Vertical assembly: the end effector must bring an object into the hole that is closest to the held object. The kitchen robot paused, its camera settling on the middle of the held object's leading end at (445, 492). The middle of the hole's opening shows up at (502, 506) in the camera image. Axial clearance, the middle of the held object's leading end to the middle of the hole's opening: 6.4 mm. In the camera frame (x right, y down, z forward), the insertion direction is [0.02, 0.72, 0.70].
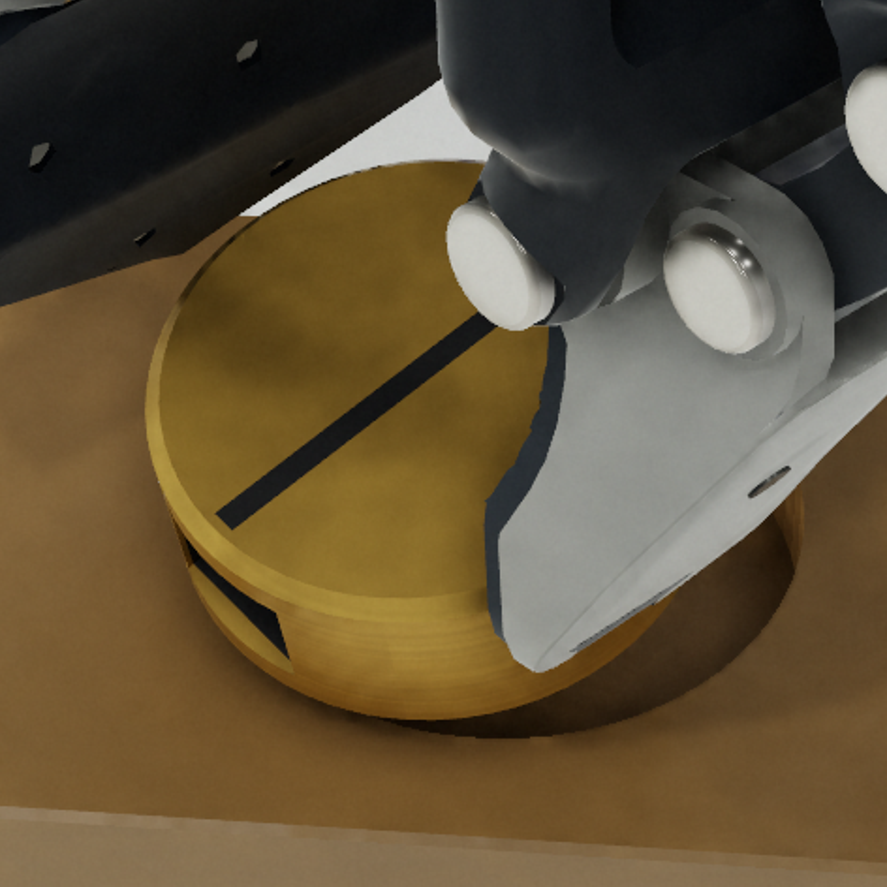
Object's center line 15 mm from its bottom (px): (421, 379)
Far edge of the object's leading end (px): (438, 276)
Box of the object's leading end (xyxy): [181, 275, 712, 727]
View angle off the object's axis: 33°
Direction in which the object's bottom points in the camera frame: [0.13, 0.57, 0.81]
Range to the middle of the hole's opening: 29.5 cm
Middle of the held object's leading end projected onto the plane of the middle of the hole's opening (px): (447, 551)
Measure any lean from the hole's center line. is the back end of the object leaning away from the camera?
no
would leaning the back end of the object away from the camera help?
yes
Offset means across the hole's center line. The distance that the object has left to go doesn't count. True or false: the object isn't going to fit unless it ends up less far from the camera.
False
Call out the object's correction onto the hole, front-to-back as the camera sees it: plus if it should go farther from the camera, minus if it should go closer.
+4.5 mm
